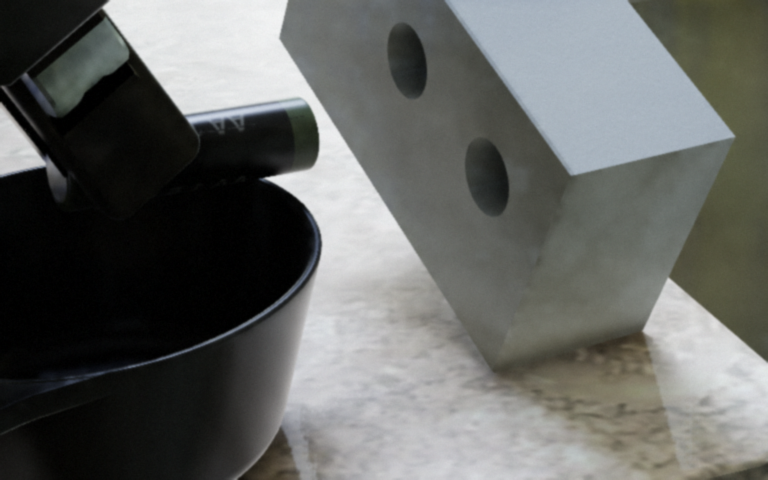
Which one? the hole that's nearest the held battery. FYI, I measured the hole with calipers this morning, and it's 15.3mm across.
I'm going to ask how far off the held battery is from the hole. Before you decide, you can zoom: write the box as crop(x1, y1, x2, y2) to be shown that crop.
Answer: crop(180, 0, 550, 370)
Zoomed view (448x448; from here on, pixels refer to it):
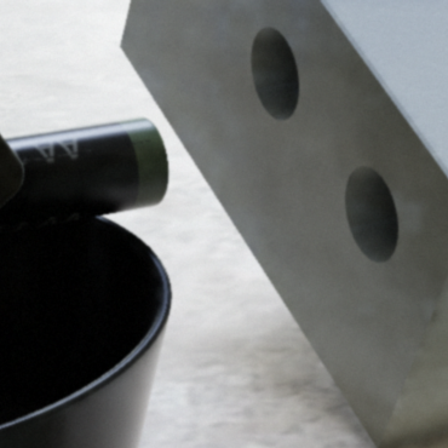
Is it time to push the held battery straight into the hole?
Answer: Not yet. Swing the held battery's rear end 2.3° down in the image, pivoting on its leading end. Move the held battery 9.6 mm up in the image and 2.0 mm away from the camera. Then slide it straight in.
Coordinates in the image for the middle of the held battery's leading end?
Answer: (156,159)
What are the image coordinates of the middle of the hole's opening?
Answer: (274,73)
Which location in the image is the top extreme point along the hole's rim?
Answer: (265,27)
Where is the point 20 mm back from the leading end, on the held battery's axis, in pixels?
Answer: (39,179)
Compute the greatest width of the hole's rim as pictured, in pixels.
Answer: 95 px
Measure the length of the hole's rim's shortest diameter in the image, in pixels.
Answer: 45 px
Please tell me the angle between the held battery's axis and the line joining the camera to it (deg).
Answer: 64.8°
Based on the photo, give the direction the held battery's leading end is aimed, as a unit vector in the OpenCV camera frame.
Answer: [0.88, -0.17, 0.45]
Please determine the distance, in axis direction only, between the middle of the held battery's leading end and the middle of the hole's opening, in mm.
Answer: 24.8 mm
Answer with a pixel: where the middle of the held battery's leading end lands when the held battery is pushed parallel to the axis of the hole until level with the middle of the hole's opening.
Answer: (292,131)
